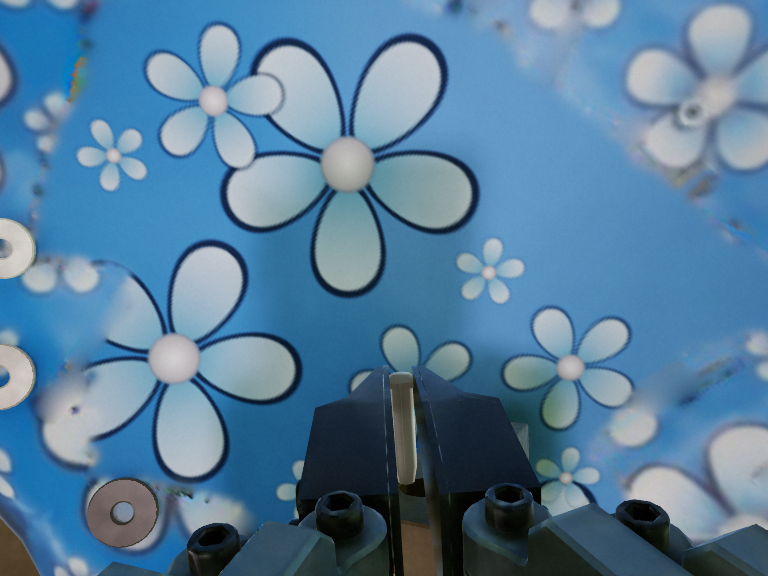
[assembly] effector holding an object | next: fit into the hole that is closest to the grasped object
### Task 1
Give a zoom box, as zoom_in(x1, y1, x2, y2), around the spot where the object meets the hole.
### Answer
zoom_in(300, 330, 520, 550)
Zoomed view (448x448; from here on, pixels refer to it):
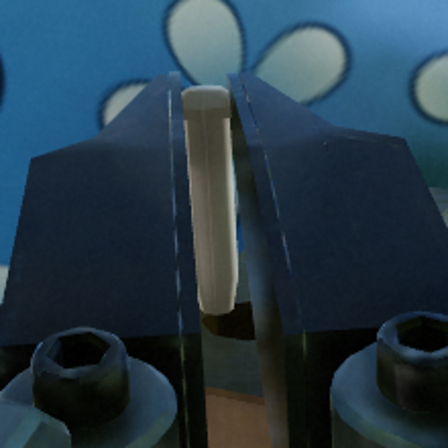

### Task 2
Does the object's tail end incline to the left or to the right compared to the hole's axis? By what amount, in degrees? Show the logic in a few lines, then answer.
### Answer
Leading end at (217, 308)
20 mm back along its center line: (206, 122)
If it were straight, that would be at (209, 123)
The difference has a component of 3.1 px to the left
At about 9.57 px/mm, that's 3.1 / 9.57 = 0.3 mm
Its tail end leans asin(0.3 / 20) = 1° that way, so its leading end points to the right
Answer: 1° left

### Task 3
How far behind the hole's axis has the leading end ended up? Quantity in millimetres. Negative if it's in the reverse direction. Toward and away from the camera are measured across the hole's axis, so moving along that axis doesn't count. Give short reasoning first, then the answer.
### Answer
Leading end at (217, 308), hole at (249, 320)
Gap along the axis ≈ 0.1 mm
Pushed straight in, it lands at (217, 310)
Its miss has a component of 11.1 px away from the viewer
Scale that way ≈ 3.85 px/mm
Offset = 11.1 / 3.85 = 2.9 mm
Answer: 2.9

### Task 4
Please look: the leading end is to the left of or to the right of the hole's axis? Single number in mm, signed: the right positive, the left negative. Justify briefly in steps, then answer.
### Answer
Leading end at (217, 308), hole at (249, 320)
Gap along the axis ≈ 0.1 mm
Pushed straight in, it lands at (217, 310)
Its miss has a component of 31.4 px to the left
Scale that way ≈ 9.57 px/mm
Offset = 31.4 / 9.57 = 3.3 mm
Answer: -3.3

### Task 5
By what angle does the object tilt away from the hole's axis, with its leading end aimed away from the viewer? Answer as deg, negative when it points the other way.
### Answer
-1
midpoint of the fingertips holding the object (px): (203, 92)
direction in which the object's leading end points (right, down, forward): [0.06, 1.00, 0.07]
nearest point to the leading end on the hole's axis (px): (248, 319)
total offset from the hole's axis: 4.4 mm
